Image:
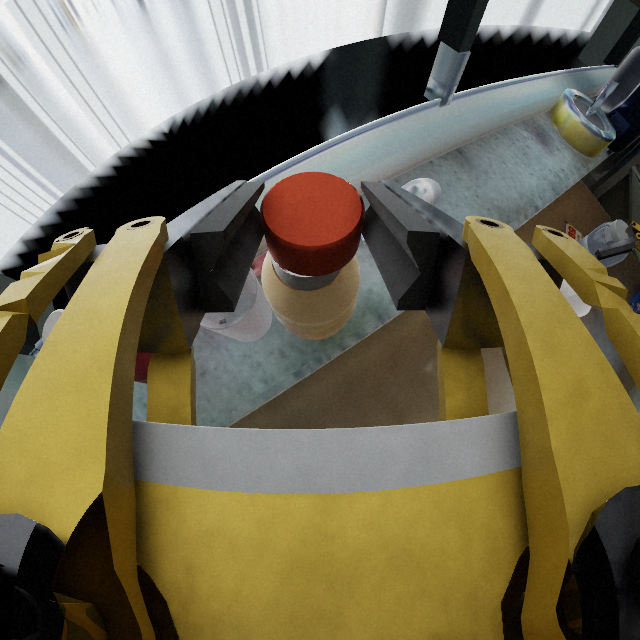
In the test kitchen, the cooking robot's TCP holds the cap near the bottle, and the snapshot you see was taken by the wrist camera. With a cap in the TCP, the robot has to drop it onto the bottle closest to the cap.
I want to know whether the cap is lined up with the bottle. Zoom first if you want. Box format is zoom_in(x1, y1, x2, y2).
zoom_in(230, 170, 390, 330)
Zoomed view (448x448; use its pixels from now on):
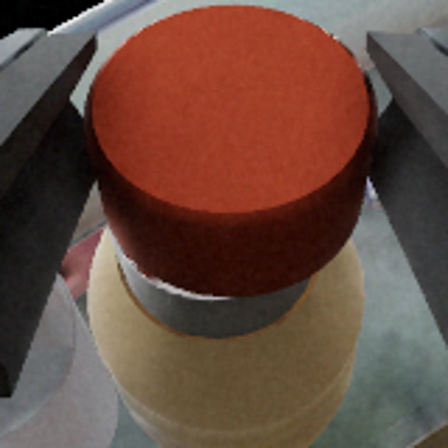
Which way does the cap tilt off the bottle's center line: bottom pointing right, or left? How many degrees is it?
Left, 1 degree
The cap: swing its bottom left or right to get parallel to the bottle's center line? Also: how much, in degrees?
Right, 1 degree
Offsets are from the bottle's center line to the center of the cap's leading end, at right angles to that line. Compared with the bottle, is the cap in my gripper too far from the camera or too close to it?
It's too close to the camera.
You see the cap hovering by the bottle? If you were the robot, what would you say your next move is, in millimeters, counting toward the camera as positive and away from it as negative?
-1.9 mm
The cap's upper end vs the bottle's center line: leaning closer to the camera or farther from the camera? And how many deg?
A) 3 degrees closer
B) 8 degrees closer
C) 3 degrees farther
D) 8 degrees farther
D
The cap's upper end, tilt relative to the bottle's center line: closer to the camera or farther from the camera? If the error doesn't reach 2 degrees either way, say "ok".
Farther
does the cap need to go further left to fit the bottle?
yes
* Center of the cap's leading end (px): [232, 182]
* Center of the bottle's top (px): [213, 202]
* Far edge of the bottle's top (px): [205, 110]
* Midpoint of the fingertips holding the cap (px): [231, 93]
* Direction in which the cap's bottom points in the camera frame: [0.00, 0.33, 0.94]
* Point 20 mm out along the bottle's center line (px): [206, 143]
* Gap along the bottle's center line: 10.5 mm
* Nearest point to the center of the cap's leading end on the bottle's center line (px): [210, 173]
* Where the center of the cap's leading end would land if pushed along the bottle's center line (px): [234, 211]
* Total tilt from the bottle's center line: 8 degrees
